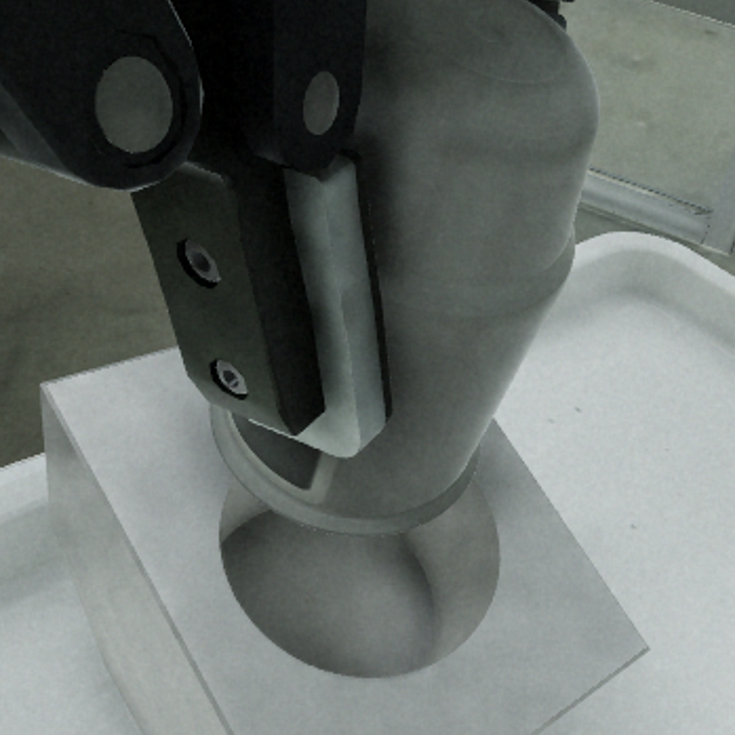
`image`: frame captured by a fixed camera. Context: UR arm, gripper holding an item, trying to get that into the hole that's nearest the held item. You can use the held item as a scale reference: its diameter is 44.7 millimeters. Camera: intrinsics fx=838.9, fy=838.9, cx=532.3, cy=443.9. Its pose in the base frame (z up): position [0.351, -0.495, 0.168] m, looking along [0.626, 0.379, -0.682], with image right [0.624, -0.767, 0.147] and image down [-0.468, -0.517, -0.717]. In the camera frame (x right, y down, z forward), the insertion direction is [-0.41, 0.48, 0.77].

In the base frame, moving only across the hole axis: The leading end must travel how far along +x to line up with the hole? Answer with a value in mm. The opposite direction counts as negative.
-6
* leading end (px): (350, 423)
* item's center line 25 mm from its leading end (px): (384, 326)
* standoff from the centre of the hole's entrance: 9 mm
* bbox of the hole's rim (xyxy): [219, 415, 499, 678]
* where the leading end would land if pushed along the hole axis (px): (337, 450)
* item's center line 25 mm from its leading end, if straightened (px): (392, 337)
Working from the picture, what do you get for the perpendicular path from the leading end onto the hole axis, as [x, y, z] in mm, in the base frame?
[-6.1, -14.8, -5.7]
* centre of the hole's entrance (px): (369, 536)
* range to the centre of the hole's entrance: 14.6 cm
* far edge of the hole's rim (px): (422, 433)
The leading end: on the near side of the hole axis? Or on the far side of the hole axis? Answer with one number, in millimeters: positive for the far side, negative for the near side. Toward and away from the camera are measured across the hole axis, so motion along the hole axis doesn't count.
12
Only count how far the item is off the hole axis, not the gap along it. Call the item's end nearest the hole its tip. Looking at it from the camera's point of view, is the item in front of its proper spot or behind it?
behind
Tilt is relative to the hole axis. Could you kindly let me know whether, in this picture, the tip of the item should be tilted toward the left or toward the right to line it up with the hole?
The tip should be tilted toward the left.
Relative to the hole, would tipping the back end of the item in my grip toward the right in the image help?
Yes
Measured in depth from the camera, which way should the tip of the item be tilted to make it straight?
Away from the camera
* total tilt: 5 degrees
